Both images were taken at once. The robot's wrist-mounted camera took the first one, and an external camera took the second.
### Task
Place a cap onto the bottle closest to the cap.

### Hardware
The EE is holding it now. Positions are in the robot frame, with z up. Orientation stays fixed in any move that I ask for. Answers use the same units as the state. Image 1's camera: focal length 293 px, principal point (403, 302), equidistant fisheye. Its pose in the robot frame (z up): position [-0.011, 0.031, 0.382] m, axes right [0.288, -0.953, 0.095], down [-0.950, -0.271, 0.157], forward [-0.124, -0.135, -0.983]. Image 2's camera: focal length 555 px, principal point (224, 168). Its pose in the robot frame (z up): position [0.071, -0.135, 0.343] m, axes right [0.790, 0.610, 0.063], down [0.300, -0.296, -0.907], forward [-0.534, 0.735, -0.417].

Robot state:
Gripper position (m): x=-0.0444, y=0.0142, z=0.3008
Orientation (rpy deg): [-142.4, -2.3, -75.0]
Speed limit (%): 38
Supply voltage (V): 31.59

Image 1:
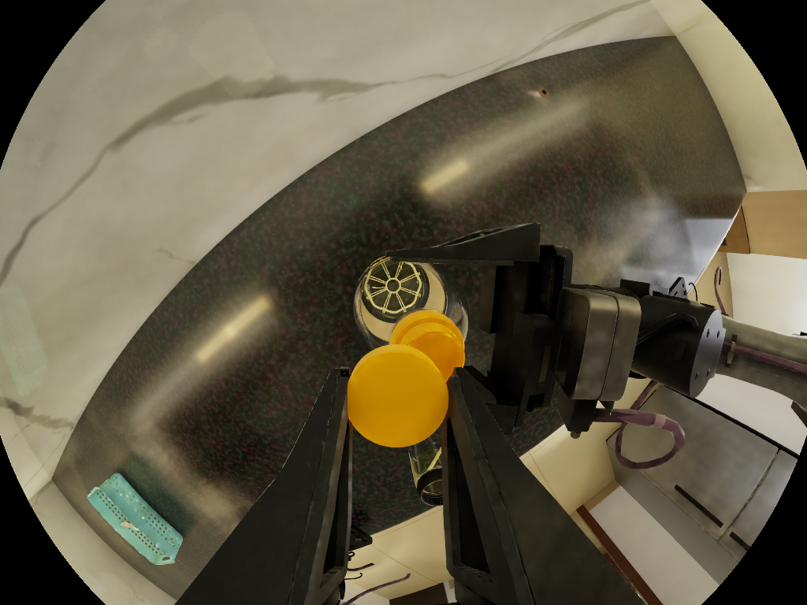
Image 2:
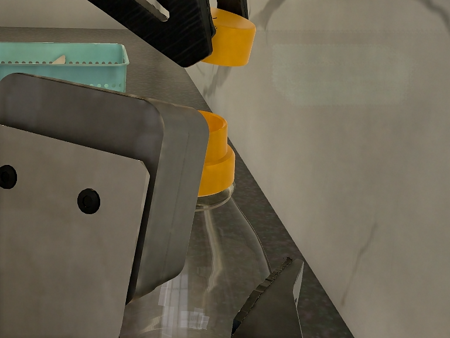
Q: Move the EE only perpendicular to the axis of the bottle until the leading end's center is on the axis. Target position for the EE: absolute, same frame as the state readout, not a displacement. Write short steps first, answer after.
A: Now at x=-0.0444, y=0.0142, z=0.3008
Move by x=0.0062, y=-0.0147, z=0.0000
x: -0.0444 + 0.0062 = -0.0382
y: 0.0142 - 0.0147 = -0.0005
z: 0.3008 + 0.0000 = 0.3008
Final answer: x=-0.0382, y=-0.0005, z=0.3008
